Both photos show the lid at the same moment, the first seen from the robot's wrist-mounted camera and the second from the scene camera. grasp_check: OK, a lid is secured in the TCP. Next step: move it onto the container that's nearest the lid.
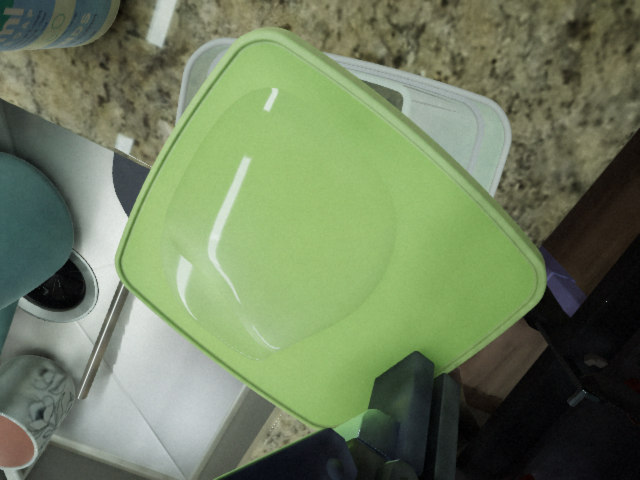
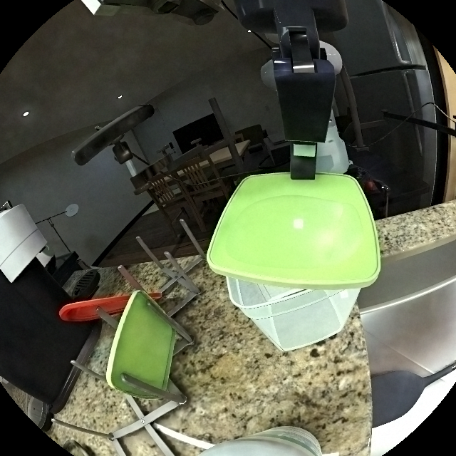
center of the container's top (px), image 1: (322, 225)
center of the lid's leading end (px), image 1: (304, 267)
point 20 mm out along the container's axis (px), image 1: (320, 252)
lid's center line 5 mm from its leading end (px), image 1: (300, 276)
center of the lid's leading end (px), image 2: (296, 217)
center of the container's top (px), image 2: (288, 236)
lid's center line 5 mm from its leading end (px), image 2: (296, 212)
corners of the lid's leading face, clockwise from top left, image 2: (242, 178), (356, 179), (385, 293), (197, 275)
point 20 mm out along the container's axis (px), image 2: (283, 214)
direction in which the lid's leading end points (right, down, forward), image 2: [0.26, 0.70, 0.67]
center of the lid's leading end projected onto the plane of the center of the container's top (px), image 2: (300, 235)
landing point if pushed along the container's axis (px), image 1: (308, 245)
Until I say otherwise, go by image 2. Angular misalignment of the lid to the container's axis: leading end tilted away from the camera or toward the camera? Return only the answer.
away
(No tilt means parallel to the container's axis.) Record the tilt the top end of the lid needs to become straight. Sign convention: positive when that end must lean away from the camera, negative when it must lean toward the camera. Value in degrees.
10.5°
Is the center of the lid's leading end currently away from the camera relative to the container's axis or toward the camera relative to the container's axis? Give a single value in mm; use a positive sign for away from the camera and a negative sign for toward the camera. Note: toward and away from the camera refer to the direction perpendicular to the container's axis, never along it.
-1.4
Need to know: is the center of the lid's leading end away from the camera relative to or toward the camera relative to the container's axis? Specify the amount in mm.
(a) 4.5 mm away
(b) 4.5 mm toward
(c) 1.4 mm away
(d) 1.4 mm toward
d
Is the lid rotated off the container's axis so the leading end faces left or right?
left
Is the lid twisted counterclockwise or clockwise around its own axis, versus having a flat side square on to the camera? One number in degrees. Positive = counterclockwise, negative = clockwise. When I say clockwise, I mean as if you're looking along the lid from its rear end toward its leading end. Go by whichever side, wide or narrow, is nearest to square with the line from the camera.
-3.8
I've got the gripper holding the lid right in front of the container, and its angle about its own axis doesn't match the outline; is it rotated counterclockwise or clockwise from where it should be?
It's rotated 25.4° clockwise from where it should be.
